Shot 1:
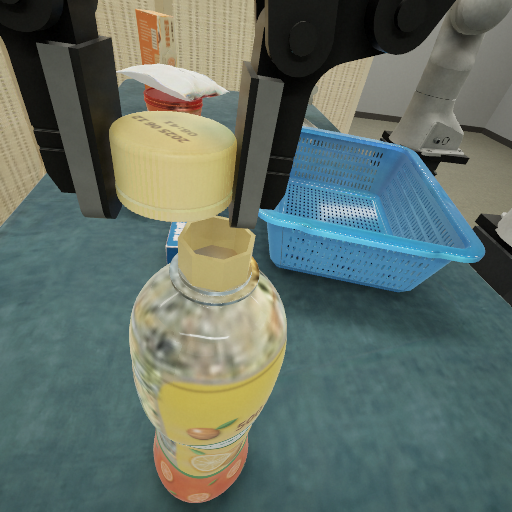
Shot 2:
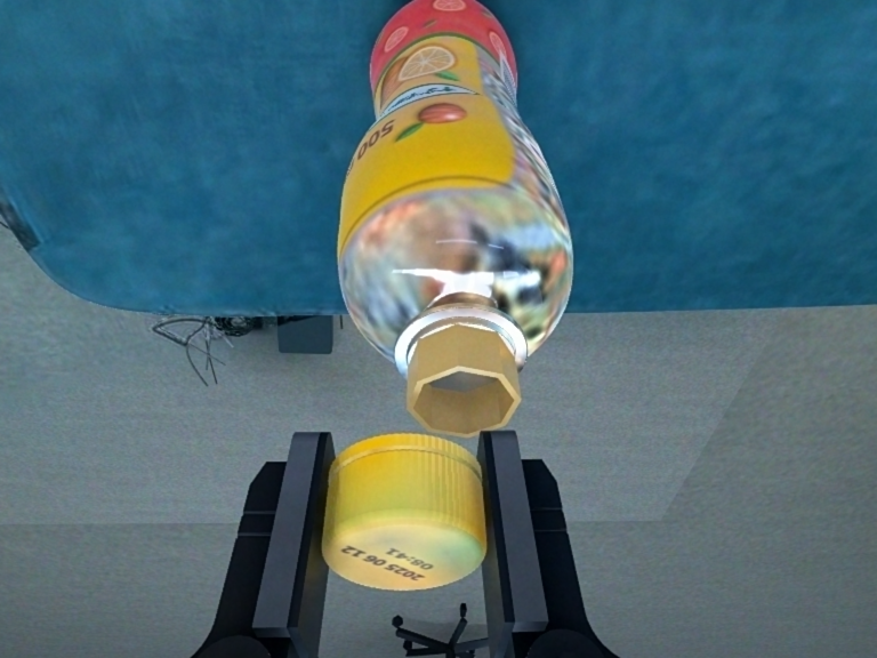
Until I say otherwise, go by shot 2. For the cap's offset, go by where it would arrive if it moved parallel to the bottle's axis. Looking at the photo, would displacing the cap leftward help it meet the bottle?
No

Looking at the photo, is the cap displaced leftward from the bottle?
Yes

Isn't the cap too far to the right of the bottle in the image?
No

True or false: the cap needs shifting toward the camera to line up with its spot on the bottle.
True
